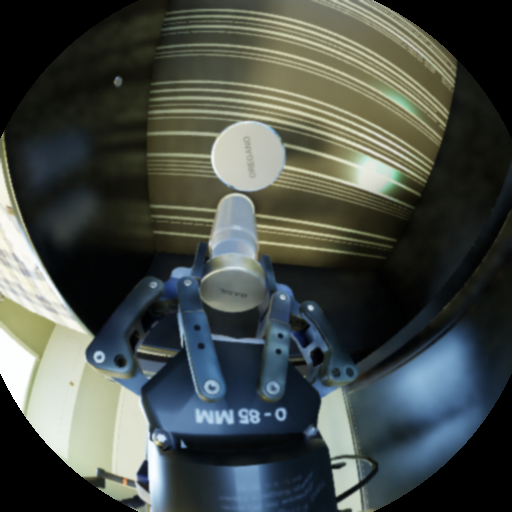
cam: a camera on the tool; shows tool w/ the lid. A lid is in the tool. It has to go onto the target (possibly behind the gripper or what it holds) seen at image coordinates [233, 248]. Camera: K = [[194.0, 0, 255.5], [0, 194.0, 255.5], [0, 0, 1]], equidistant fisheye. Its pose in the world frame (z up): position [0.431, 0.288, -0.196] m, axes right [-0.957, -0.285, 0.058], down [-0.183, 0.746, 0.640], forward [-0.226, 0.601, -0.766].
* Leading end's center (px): (232, 278)
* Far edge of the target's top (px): (232, 267)
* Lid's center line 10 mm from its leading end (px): (232, 289)
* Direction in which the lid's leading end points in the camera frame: [-0.07, -0.63, 0.77]
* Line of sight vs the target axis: 37.7 degrees
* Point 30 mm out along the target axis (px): (232, 274)
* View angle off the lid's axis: 45.8 degrees
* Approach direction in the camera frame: [-0.06, -0.64, 0.77]
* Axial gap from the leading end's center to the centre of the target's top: 37.1 mm
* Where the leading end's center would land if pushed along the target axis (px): (234, 245)

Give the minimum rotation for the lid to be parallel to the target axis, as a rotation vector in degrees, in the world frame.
[-1, 1, 0]

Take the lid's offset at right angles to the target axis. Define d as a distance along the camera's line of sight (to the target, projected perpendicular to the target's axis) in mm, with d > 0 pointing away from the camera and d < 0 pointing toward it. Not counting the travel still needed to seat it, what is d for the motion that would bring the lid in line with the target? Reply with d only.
3.1

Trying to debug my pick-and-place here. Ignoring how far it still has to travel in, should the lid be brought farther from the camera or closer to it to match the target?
Farther

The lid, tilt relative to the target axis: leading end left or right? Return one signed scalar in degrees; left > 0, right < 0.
0.8

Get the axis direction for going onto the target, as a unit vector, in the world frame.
[0.00, 0.00, -1.00]

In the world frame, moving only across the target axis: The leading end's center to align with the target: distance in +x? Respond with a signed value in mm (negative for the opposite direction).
-0.3

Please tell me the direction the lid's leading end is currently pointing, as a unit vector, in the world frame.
[0.01, 0.01, -1.00]
